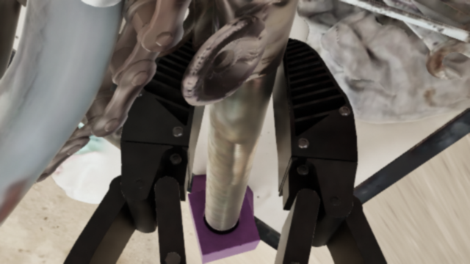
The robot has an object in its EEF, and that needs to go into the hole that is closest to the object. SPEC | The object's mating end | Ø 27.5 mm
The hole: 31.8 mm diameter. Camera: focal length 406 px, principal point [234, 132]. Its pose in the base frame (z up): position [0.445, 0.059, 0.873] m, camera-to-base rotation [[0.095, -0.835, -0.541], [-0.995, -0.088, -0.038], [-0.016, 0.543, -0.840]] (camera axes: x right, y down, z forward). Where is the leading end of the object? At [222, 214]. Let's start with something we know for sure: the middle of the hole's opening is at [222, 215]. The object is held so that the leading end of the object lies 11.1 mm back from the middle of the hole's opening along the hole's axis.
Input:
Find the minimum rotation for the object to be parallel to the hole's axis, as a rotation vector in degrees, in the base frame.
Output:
[0, -2, 0]
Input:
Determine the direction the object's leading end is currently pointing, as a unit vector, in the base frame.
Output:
[-0.89, 0.00, -0.46]
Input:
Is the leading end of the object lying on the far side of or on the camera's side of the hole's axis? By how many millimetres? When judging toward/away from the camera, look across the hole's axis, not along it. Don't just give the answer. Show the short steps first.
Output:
Leading end at [222, 214], hole at [222, 215]
Gap along the axis ≈ 11.1 mm
Pushed straight in, it lands at [221, 217]
Its miss has a component of 2.2 px towards the camera
Scale that way ≈ 1.17 px/mm
Offset = 2.2 / 1.17 = 1.9 mm
=> 1.9 mm to the camera's side
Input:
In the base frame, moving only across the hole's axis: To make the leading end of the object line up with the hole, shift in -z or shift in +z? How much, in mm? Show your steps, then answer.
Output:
Move right ≈ 0.1 mm, along [-0.04, -1.00, 0.08]
Move away from the camera ≈ 1.9 mm, along [0.50, -0.09, -0.86]
z: 0.1 × 0.08 + 1.9 × -0.86 = -1.6 mm
=> 1.6 mm -z
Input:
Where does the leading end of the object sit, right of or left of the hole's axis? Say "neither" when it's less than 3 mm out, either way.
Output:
neither
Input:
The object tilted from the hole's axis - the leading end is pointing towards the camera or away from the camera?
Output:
Towards
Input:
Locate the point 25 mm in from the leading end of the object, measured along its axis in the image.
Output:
[223, 203]
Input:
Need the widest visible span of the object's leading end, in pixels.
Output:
34
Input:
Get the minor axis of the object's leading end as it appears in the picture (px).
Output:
32
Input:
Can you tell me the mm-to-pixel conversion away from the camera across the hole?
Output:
1.2
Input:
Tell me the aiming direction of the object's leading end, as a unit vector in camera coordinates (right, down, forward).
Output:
[-0.07, 0.49, 0.87]
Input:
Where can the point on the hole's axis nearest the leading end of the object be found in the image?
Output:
[222, 212]
